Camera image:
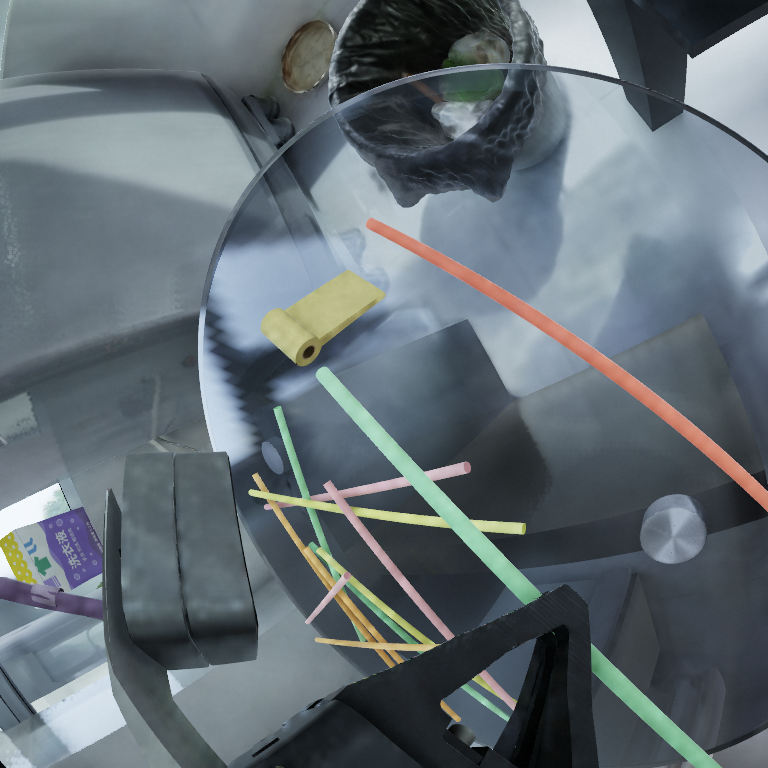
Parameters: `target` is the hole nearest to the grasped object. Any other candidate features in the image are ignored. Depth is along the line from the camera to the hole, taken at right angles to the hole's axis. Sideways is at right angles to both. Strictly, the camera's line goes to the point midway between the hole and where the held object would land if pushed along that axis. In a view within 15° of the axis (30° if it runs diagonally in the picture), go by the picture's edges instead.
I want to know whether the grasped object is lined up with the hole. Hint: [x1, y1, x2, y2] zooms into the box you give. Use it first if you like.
[230, 330, 370, 470]
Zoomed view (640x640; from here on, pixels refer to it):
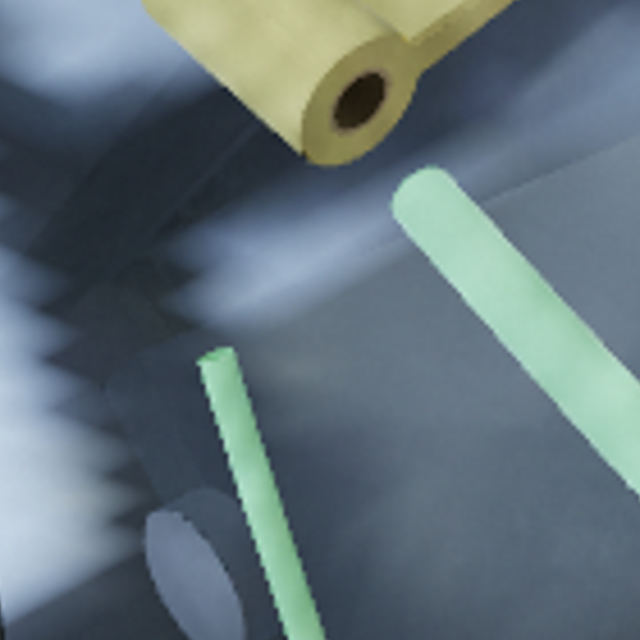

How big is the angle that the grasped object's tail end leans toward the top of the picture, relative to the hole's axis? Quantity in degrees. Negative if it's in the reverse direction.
-6

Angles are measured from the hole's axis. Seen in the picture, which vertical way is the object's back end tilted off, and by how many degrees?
Down, 6°

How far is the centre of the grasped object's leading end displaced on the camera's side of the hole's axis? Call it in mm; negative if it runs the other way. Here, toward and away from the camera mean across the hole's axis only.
9.8

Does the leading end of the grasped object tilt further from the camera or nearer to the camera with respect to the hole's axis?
Further

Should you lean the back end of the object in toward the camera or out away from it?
away

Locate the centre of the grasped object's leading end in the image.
(420, 194)

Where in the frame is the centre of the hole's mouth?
(360, 101)

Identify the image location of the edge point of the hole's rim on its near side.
(346, 88)

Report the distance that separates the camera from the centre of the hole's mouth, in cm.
17.6 cm

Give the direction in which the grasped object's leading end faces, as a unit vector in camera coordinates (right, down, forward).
[-0.62, -0.61, 0.49]

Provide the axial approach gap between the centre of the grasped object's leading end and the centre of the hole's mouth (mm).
17.9 mm

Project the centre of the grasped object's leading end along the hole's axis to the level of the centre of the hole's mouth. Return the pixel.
(296, 87)

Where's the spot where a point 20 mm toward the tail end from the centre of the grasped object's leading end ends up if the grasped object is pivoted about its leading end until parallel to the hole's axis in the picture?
(577, 330)
